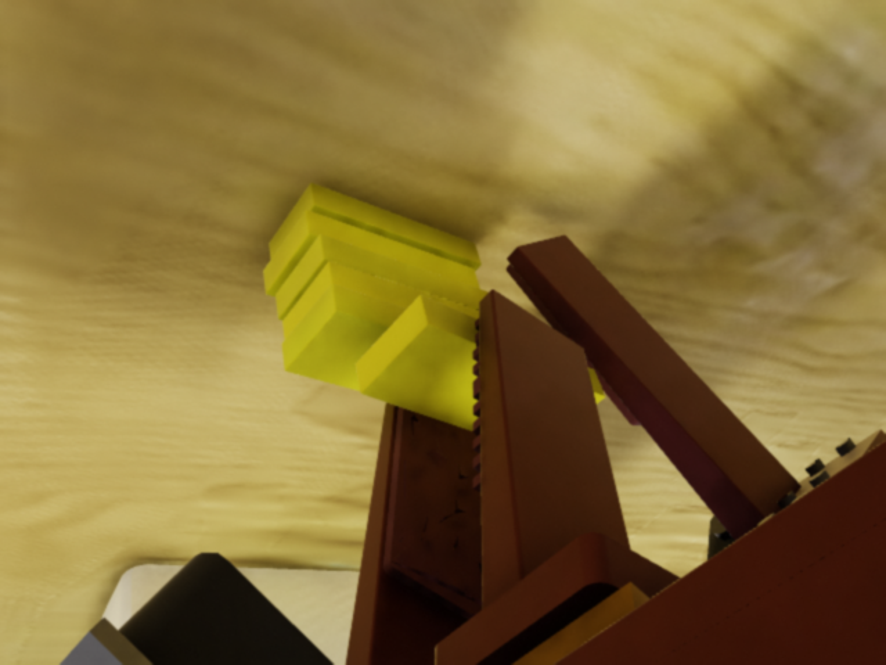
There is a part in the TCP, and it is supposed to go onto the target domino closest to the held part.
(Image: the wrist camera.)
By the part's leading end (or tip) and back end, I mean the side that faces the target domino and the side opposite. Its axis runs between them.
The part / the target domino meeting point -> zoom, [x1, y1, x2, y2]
[130, 0, 660, 530]
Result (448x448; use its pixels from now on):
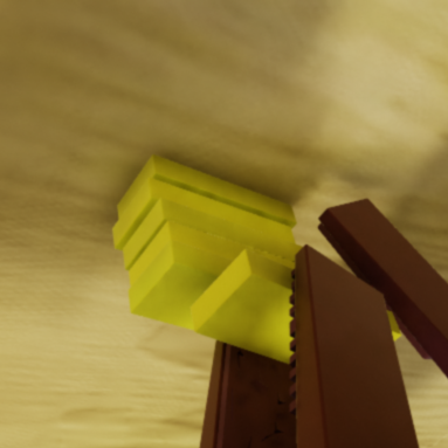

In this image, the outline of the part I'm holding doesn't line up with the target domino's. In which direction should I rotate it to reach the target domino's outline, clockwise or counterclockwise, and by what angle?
Counterclockwise, 3°.

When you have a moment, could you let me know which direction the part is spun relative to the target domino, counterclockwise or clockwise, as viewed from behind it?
Clockwise

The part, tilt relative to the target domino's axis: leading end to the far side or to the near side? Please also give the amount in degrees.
far side, 3 degrees

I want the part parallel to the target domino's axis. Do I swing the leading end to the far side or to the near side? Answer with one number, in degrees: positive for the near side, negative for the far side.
3
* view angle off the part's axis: 51 degrees

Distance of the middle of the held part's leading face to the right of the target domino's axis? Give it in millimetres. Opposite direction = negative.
15.1
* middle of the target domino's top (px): [230, 312]

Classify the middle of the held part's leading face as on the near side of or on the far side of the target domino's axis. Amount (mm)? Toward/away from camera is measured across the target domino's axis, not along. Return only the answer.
near side, 10.6 mm
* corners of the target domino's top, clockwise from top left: [174, 261], [324, 309], [276, 353], [129, 314]
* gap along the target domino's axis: 11.6 mm
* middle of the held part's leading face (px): [295, 309]
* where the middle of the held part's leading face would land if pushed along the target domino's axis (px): [284, 271]
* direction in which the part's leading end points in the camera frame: [-0.20, -0.72, 0.67]
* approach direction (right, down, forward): [-0.20, -0.76, 0.62]
